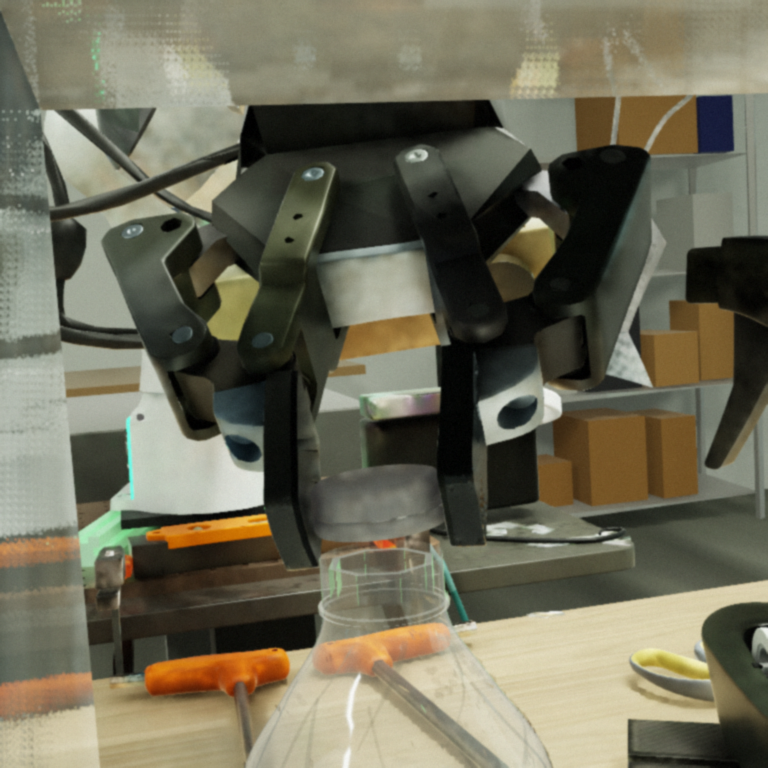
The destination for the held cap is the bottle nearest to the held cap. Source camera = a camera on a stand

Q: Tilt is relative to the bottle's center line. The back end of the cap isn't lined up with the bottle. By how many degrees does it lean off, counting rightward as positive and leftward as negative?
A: -4°
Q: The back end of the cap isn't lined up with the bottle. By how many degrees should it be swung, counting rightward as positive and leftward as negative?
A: +4°
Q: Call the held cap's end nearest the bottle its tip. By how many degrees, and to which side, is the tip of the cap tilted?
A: 4° to the right
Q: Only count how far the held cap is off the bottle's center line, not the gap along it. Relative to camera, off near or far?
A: Far
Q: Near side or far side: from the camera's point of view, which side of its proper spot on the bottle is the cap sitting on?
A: Far side
